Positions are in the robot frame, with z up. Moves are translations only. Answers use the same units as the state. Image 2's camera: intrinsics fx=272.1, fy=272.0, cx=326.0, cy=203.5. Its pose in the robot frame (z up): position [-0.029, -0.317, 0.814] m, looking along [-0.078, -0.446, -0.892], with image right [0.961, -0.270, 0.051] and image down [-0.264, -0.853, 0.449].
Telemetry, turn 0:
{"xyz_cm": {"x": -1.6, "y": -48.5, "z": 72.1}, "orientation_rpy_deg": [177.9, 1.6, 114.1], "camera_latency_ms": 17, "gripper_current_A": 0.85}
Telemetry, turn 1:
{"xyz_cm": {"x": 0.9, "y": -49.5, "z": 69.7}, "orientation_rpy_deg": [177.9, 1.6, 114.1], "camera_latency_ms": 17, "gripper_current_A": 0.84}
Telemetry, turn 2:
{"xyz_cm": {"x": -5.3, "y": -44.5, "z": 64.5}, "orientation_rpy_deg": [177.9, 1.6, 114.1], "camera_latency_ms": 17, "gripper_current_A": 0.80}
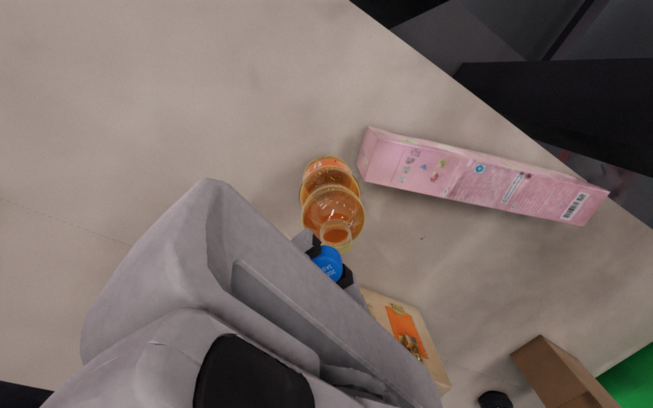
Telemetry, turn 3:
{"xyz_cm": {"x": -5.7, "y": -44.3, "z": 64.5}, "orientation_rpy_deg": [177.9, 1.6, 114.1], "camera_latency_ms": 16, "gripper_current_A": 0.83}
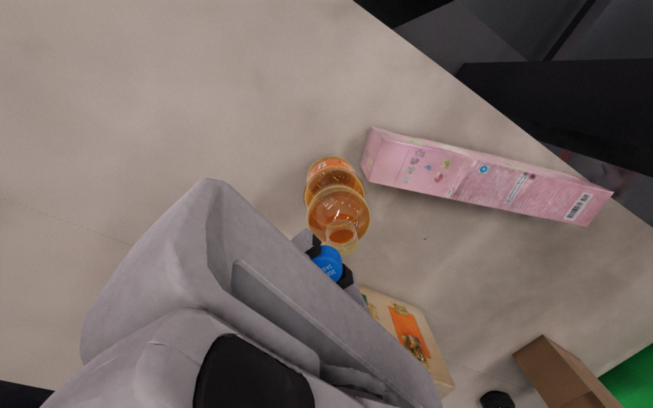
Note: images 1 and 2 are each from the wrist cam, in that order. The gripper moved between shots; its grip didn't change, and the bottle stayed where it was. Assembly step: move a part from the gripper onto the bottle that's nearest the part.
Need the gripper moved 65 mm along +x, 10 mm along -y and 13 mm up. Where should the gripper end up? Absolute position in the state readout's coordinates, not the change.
{"x": 0.8, "y": -45.3, "z": 65.8}

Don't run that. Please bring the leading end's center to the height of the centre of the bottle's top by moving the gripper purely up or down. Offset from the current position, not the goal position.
{"x": 0.0, "y": 0.0, "z": -2.1}

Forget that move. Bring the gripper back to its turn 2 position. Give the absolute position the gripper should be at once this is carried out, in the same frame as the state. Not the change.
{"x": -5.3, "y": -44.5, "z": 64.5}

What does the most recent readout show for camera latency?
16 ms
